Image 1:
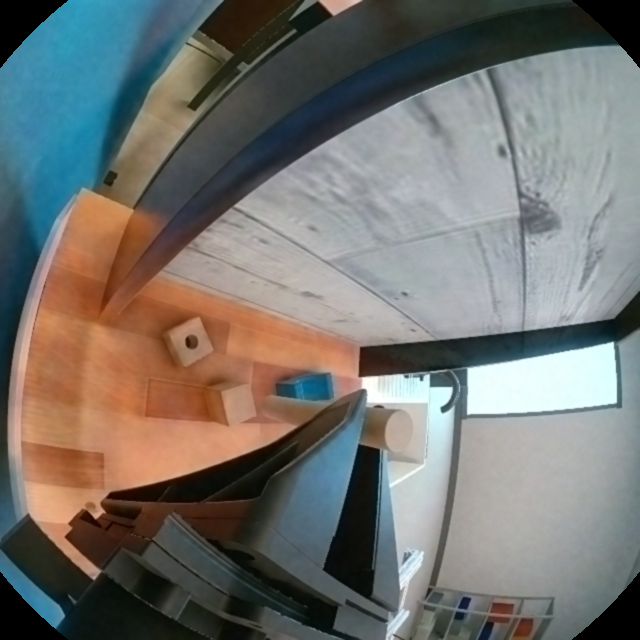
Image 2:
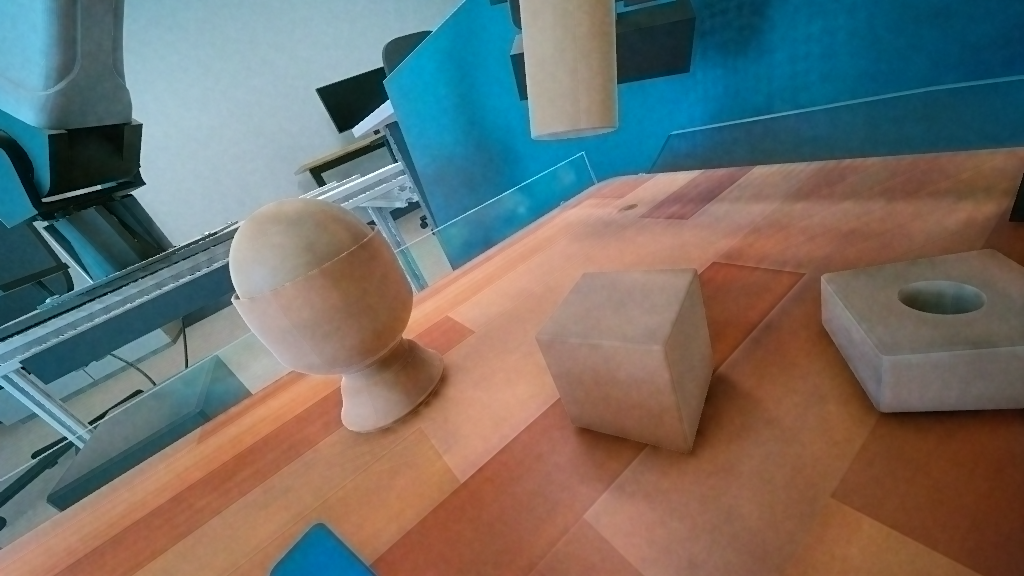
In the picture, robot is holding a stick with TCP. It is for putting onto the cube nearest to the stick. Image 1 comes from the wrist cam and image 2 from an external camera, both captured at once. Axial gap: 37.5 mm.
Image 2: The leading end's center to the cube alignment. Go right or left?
left
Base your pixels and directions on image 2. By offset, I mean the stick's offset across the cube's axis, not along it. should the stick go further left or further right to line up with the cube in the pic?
further left
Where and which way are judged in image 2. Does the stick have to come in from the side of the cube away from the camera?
No
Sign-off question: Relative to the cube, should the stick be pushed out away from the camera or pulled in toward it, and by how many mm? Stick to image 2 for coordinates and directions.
Out away from the camera, 2 mm
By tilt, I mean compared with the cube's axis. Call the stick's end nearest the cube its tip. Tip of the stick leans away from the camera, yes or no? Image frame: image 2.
No
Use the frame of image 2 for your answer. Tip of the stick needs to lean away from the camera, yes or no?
Yes
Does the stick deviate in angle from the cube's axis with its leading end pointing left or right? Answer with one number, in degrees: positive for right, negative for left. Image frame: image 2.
-14
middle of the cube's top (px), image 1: [239, 404]
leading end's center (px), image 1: [271, 406]
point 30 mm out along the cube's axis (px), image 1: [263, 408]
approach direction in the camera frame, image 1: [-0.77, 0.12, 0.62]
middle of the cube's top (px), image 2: [614, 301]
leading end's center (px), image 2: [574, 134]
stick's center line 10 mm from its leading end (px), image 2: [570, 73]
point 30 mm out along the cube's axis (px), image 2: [576, 175]
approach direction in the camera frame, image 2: [0.36, 0.83, 0.42]
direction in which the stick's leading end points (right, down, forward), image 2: [0.10, 0.95, 0.29]
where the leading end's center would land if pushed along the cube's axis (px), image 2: [623, 304]
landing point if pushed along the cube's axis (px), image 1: [240, 401]
